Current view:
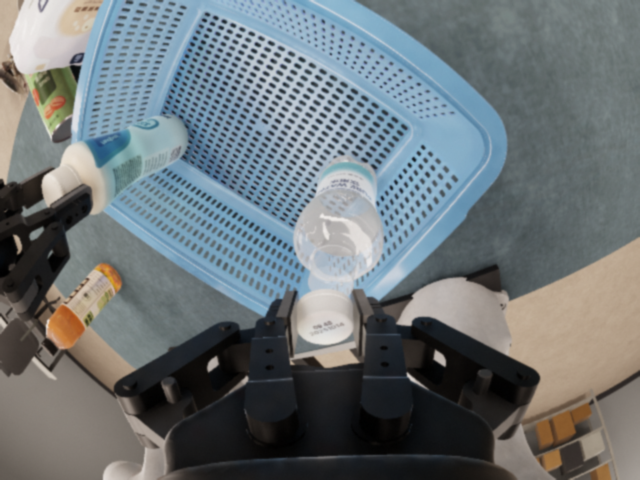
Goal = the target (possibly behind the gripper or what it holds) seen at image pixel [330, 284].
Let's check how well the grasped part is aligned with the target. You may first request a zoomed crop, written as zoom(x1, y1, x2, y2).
zoom(280, 250, 390, 360)
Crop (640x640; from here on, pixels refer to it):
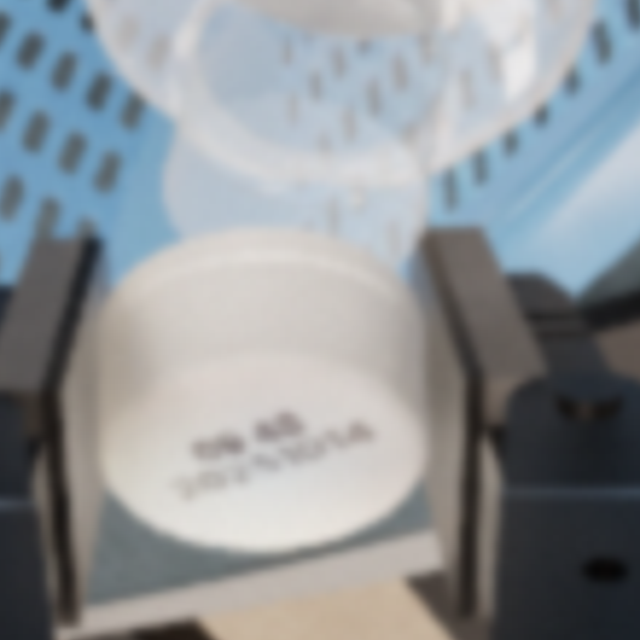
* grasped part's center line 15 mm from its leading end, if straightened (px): [236, 461]
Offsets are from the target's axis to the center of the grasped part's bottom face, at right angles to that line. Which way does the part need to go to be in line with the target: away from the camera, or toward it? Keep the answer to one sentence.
It needs to go toward the camera.
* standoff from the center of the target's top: 8.2 mm
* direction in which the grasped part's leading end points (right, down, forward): [-0.02, -0.58, 0.81]
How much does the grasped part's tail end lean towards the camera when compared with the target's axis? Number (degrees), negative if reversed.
-2
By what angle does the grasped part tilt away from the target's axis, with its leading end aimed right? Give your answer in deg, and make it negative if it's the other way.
-10
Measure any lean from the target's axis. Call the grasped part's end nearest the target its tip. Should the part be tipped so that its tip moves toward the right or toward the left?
Its tip should move toward the right.
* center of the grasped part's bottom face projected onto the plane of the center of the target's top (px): [271, 278]
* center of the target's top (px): [294, 200]
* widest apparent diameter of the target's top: 266 px
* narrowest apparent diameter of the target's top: 198 px
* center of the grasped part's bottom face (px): [260, 338]
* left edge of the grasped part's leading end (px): [96, 328]
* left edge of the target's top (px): [161, 176]
